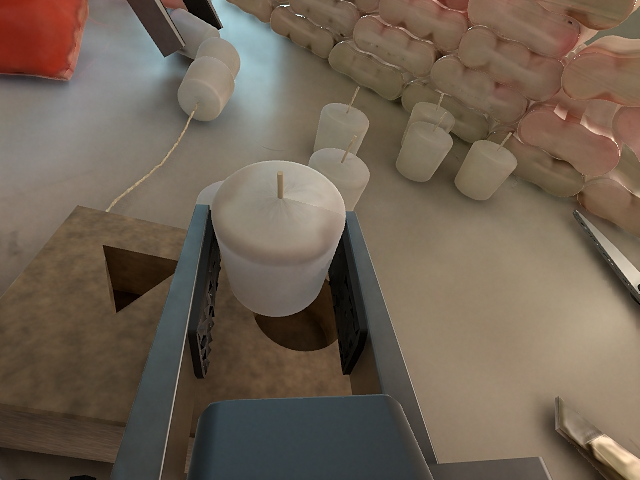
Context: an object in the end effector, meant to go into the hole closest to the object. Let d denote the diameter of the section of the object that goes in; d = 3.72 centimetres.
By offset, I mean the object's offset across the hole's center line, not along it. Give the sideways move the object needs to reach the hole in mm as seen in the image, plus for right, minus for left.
+12.2 mm
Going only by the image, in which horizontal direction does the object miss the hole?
Leftward
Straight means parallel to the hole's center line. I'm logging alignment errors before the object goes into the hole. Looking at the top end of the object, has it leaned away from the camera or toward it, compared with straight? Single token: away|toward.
toward
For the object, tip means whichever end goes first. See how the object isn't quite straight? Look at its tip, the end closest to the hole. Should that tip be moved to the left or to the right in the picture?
Left
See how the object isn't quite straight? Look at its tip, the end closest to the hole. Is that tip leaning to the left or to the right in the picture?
Right
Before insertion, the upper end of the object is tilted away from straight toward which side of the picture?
Left
